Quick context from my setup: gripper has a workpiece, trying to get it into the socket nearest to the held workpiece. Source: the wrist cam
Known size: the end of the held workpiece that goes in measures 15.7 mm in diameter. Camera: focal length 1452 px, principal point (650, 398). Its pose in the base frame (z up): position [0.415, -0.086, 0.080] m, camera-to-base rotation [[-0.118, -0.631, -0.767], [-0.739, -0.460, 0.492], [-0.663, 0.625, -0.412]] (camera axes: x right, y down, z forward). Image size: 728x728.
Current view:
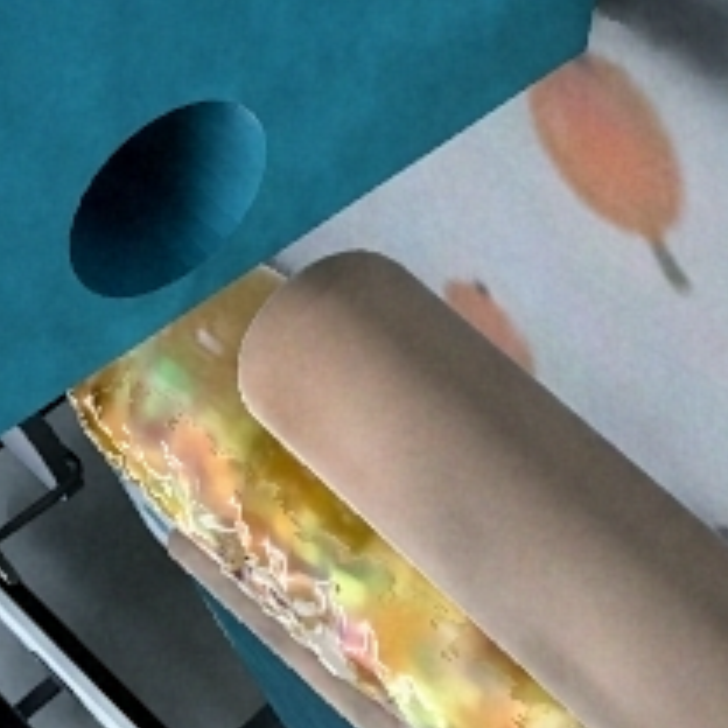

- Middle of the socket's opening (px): (172, 201)
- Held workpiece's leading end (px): (292, 307)
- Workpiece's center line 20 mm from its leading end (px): (476, 472)
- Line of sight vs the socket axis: 56°
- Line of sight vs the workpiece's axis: 60°
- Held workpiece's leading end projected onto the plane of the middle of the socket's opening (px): (213, 238)
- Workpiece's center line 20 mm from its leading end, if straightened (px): (479, 472)

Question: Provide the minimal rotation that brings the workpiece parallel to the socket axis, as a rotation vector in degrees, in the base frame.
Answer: [1, 0, -1]

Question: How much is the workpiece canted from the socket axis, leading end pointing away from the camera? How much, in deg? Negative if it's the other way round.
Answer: +1

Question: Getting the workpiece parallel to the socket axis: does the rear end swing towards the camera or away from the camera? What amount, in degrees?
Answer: 1° away

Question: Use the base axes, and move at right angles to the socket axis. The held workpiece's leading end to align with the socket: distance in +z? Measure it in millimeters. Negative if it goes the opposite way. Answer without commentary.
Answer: +2.3

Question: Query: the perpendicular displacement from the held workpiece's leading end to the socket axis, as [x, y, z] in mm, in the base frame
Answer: [6.7, -1.9, 2.3]

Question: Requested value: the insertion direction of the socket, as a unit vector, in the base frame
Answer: [0.27, 0.96, 0.00]

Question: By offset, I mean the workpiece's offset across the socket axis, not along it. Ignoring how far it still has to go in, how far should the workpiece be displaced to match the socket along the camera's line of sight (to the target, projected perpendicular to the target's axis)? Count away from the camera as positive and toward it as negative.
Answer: -7.3 mm

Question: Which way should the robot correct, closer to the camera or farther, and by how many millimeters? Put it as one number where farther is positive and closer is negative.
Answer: -7.3 mm
